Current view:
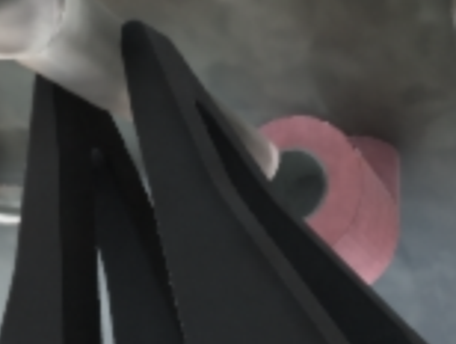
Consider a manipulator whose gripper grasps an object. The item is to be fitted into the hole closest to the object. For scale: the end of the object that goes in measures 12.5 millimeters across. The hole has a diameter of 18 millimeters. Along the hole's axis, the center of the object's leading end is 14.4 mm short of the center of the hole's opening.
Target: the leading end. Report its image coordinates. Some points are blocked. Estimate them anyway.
[255, 162]
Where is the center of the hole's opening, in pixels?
[290, 185]
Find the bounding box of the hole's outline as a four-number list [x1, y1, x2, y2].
[256, 150, 324, 222]
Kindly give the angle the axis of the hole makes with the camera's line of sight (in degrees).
26
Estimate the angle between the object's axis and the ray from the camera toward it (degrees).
23
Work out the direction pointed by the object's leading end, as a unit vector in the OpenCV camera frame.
[0.33, 0.41, 0.85]
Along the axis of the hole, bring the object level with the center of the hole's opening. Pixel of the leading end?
[276, 180]
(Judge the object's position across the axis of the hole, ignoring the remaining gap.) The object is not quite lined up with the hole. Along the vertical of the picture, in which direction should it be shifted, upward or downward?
Downward
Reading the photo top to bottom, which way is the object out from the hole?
Toward the top
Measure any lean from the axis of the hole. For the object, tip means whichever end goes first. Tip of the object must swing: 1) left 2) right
2
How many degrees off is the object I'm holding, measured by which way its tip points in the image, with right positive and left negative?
-2°
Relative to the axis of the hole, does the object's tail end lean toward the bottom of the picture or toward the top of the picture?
down
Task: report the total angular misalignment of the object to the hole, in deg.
7
